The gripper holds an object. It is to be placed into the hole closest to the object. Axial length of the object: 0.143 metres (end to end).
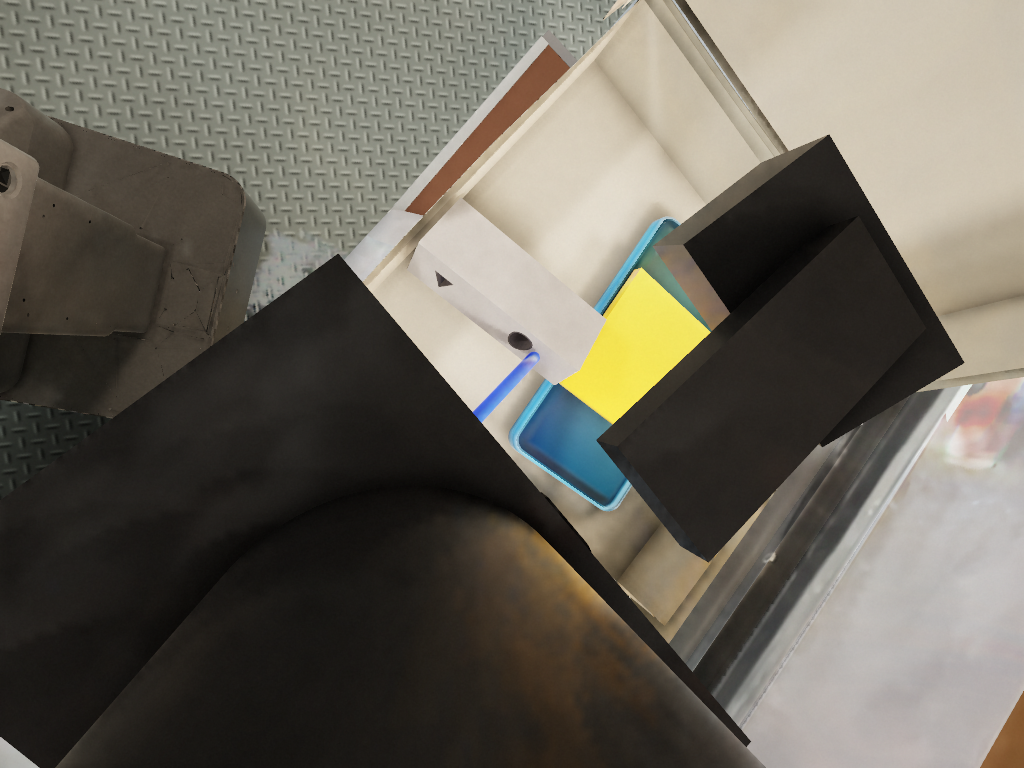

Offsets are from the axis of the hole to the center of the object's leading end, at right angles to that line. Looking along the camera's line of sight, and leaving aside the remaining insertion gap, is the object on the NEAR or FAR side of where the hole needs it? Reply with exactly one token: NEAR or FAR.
FAR

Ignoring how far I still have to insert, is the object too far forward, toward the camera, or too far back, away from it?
It's too far back.

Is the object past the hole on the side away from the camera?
Yes

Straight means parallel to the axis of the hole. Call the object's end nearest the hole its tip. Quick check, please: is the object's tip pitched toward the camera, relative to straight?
No

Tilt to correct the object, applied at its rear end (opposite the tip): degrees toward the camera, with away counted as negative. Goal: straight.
-8.6°

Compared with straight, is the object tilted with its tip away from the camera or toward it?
It's tilted with its tip away from the camera.

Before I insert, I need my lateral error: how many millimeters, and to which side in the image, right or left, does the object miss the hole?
9.7 mm, right

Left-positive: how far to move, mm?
9.7 mm

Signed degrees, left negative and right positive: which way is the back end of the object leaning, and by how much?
-9.0°

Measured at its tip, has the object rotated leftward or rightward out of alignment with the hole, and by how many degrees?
Rightward, 9.0°
